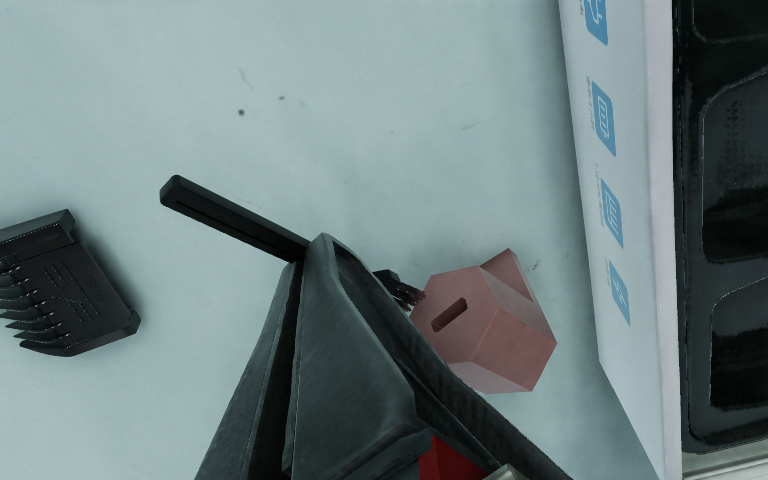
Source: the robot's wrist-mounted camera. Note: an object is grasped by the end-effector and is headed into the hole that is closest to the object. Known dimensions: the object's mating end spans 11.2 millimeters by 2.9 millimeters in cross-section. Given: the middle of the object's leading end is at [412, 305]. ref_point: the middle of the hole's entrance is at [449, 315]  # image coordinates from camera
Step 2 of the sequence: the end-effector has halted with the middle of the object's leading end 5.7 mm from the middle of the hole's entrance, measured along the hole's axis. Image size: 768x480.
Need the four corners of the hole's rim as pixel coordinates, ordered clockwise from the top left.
[429, 322], [463, 295], [469, 307], [435, 334]
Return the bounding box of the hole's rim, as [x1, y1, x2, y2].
[429, 295, 469, 334]
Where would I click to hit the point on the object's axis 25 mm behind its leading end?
[352, 277]
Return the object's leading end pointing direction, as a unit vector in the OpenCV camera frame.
[0.65, 0.37, 0.67]
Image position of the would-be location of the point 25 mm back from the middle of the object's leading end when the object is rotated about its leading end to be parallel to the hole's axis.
[352, 273]
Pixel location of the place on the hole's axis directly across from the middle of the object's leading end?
[437, 308]
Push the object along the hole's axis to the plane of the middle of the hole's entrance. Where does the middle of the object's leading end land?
[425, 312]
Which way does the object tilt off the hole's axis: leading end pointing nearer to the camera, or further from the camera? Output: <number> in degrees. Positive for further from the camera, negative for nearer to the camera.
2
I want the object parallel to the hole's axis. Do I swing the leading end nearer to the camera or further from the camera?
Nearer
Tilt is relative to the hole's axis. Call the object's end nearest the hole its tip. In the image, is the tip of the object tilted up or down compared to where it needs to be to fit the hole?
up
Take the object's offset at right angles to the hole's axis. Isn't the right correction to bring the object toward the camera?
Yes
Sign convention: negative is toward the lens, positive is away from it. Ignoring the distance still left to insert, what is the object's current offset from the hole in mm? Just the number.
8.6
